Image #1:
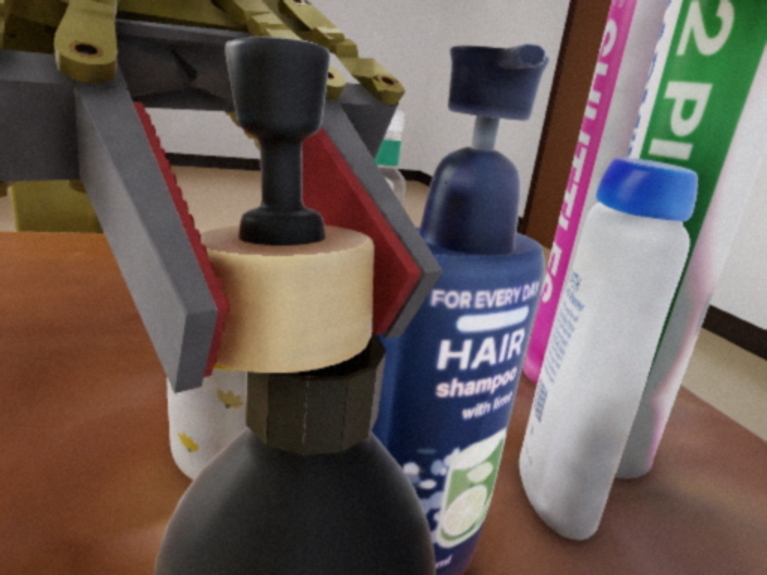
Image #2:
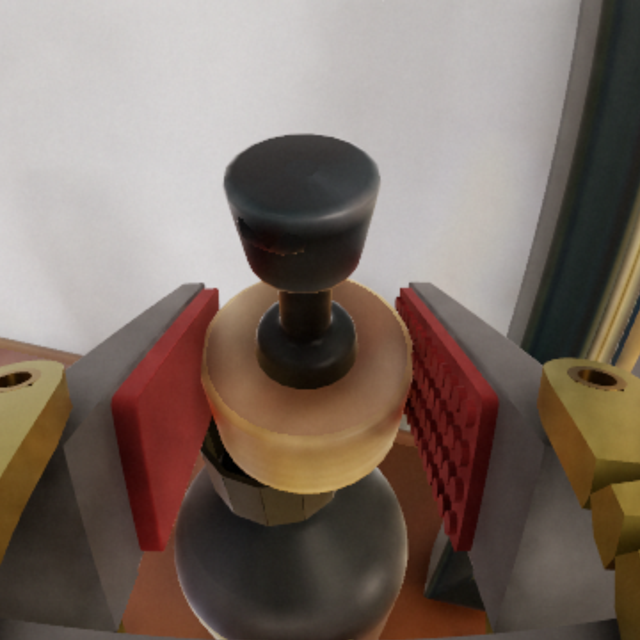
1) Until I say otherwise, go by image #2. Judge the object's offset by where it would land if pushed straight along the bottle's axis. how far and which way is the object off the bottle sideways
8 mm right

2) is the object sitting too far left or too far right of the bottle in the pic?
too far right

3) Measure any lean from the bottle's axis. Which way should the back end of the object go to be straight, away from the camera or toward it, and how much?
Away from the camera, 7 degrees.

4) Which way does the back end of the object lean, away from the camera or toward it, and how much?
Toward the camera, 7 degrees.
